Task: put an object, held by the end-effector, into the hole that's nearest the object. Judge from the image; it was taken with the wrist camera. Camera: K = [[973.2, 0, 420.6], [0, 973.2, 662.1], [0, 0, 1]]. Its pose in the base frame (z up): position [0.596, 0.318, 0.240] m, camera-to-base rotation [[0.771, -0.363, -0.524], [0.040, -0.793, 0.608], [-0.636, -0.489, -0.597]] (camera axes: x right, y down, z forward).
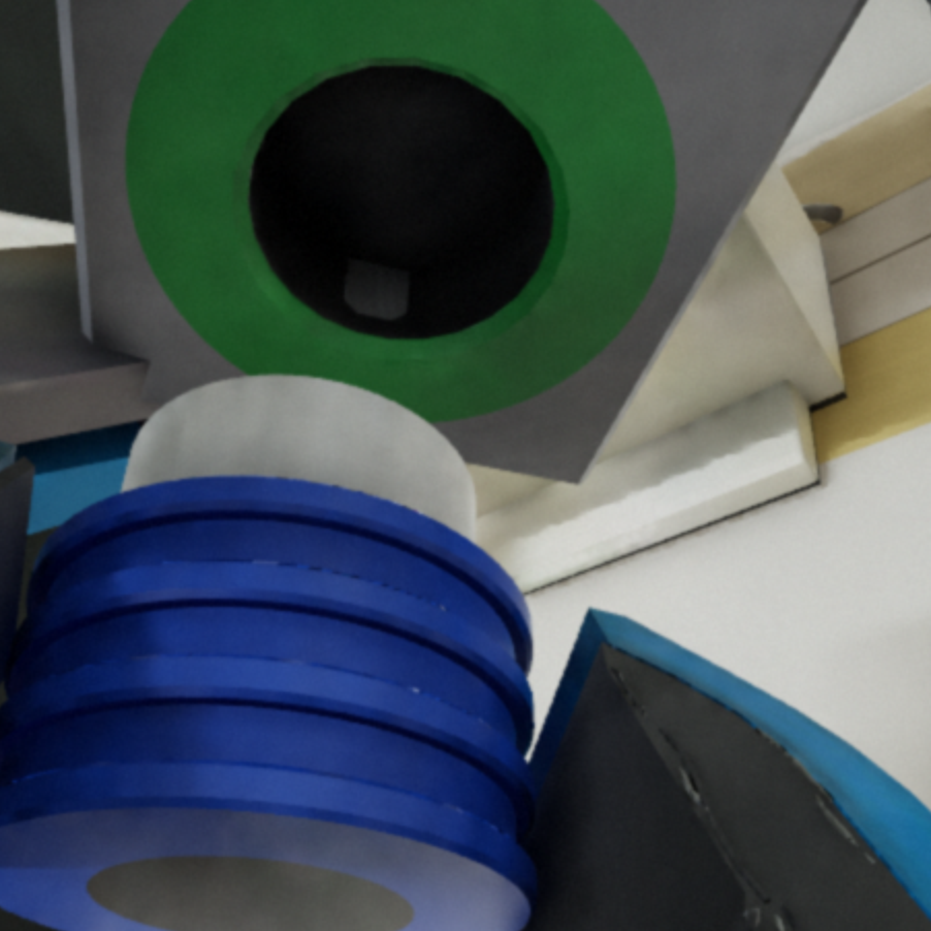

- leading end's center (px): [305, 494]
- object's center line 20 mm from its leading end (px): [281, 681]
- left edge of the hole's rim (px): [237, 209]
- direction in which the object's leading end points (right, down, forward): [0.04, -0.87, 0.49]
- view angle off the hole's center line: 36°
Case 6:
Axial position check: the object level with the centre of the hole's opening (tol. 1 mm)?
no
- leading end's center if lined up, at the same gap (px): [385, 470]
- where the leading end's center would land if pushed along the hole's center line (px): [331, 255]
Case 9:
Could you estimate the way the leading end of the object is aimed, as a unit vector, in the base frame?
[0.09, 0.99, 0.11]
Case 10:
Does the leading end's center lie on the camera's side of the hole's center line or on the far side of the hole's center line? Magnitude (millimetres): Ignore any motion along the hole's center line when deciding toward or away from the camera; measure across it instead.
4 mm to the far side
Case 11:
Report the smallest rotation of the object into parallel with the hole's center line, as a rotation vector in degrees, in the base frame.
[0, 0, 1]
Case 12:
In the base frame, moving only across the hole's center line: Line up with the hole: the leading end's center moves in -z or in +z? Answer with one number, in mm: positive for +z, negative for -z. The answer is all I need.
-2
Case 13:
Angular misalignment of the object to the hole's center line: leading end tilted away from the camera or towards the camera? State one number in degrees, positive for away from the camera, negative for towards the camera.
-1
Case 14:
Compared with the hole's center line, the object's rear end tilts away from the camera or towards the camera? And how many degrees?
1° away
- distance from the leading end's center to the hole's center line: 8 mm
